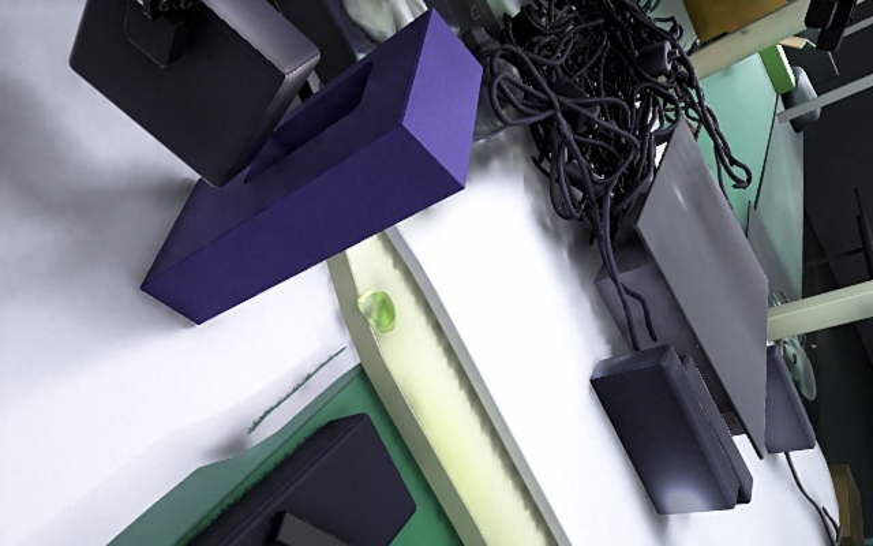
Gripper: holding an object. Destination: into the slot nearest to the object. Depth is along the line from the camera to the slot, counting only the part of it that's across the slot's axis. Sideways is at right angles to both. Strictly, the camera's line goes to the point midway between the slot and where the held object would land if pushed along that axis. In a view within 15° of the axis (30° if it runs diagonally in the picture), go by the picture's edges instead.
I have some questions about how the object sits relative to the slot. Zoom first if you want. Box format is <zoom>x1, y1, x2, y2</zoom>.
<zoom>130, 0, 460, 330</zoom>
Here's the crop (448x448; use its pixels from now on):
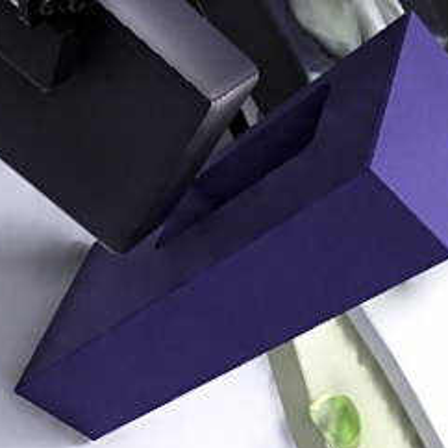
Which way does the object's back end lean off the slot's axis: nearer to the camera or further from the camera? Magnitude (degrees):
23° further
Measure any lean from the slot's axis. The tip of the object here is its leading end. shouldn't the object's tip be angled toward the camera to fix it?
no
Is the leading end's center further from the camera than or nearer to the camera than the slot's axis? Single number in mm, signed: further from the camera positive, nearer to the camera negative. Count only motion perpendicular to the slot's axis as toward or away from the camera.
-13.0
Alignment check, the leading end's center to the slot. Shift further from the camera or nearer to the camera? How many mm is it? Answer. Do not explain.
13.0 mm further
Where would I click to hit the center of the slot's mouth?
[239, 168]
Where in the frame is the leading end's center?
[190, 171]
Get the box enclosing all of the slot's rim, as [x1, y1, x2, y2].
[151, 76, 334, 254]
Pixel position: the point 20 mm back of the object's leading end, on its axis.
[133, 121]
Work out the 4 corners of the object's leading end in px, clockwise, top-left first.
[217, 106], [266, 73], [169, 221], [121, 260]
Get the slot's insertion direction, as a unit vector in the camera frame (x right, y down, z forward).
[0.63, 0.55, 0.54]
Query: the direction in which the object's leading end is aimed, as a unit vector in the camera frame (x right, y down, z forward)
[0.75, 0.64, 0.17]
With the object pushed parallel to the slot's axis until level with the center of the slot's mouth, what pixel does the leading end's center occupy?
[226, 202]
